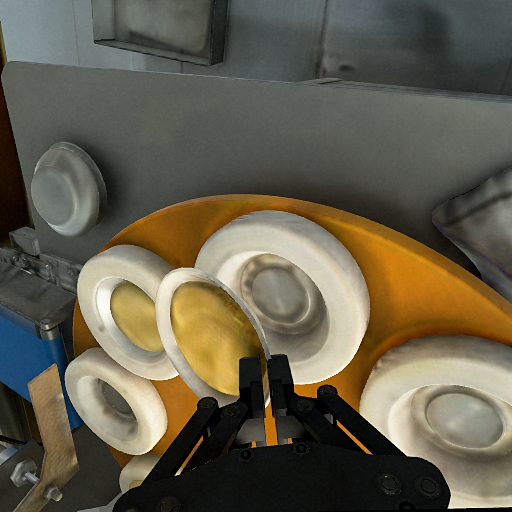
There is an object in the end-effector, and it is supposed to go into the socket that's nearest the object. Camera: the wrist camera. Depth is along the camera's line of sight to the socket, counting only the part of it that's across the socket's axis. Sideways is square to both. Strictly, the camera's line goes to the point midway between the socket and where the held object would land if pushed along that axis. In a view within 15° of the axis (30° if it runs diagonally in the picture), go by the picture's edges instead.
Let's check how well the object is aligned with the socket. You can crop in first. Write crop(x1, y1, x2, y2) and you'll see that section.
crop(140, 120, 420, 400)
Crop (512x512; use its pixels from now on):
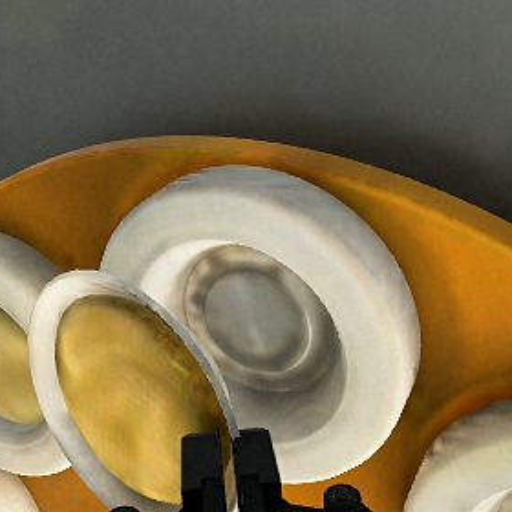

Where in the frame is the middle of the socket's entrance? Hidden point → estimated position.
(235, 347)

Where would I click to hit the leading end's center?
(163, 385)

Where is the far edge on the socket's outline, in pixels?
(180, 404)

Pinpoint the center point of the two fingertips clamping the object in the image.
(224, 435)

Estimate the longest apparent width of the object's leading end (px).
188 px

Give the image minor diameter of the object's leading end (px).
111 px

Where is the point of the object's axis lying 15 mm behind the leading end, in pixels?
(122, 412)

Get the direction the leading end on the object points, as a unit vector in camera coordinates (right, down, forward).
[0.64, -0.33, 0.70]

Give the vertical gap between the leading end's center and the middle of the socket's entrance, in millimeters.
37 mm

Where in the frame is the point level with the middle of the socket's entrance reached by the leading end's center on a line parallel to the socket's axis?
(228, 319)

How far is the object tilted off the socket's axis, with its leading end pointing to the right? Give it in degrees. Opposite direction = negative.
10

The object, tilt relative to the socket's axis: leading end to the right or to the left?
right

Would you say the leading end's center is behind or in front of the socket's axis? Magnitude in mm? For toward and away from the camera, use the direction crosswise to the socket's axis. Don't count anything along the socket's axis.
in front, 6 mm

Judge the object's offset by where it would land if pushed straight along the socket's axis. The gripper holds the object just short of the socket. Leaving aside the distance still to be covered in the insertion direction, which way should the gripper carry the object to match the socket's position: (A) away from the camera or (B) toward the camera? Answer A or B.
A
